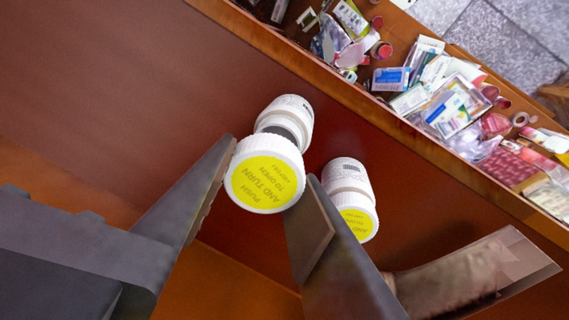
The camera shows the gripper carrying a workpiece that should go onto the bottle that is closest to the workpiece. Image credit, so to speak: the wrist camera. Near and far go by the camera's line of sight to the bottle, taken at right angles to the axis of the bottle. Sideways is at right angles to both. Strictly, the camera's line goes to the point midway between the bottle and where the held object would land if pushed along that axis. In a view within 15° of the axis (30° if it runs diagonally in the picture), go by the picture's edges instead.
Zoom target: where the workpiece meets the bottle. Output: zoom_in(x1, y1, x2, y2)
zoom_in(200, 90, 330, 220)
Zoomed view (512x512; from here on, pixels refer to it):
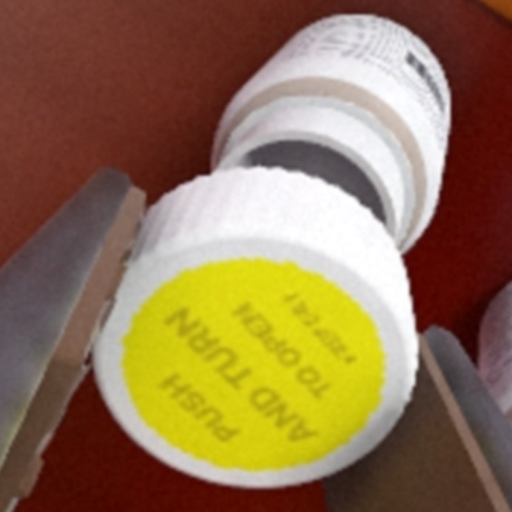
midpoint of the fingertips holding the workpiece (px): [240, 343]
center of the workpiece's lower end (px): [262, 302]
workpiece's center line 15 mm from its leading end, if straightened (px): [231, 364]
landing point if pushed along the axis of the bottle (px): [304, 216]
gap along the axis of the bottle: 28.6 mm
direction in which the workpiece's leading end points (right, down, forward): [-0.01, -0.51, 0.86]
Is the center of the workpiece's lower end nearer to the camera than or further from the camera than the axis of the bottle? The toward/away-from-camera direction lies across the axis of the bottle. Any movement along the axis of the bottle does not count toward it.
nearer
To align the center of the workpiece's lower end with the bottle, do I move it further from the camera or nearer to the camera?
further
